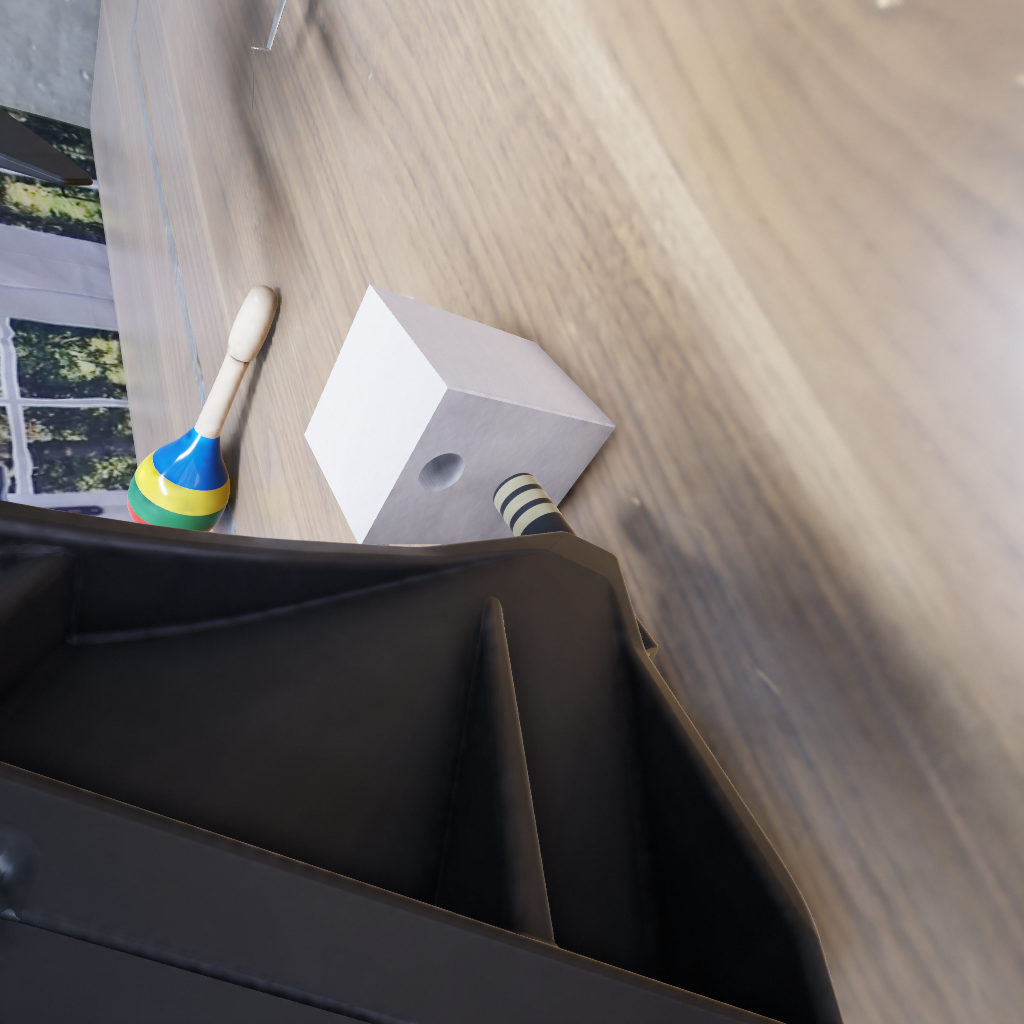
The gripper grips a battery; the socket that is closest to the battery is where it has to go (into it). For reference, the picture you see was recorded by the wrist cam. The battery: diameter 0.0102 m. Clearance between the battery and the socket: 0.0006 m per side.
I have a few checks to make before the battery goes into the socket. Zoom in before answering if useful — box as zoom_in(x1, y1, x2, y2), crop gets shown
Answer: zoom_in(390, 360, 600, 570)
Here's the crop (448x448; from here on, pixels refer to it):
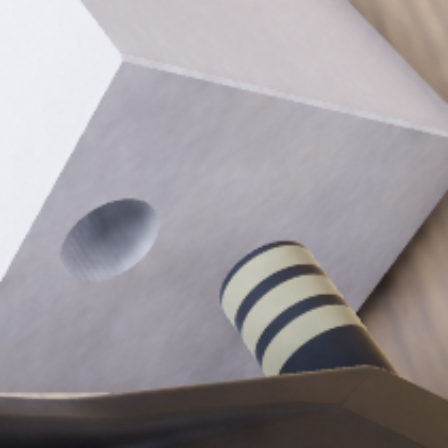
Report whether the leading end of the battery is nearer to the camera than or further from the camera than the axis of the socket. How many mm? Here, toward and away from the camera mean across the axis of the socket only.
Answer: 0.4 mm nearer
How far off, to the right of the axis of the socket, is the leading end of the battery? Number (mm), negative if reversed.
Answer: 10.6
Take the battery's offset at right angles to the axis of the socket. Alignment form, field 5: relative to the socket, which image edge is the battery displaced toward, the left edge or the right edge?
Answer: Right edge
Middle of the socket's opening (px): x=110, y=241
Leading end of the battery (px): x=258, y=270
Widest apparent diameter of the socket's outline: 109 px
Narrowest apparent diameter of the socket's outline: 68 px
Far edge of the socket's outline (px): x=131, y=267
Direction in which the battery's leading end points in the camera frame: [-0.47, -0.70, 0.54]
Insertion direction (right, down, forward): [-0.49, -0.69, 0.53]
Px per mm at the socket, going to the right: 9.6
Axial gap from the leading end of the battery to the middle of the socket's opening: 14.0 mm
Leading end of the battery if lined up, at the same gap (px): x=171, y=333
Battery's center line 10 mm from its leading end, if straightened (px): x=311, y=340
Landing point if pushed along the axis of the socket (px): x=192, y=180
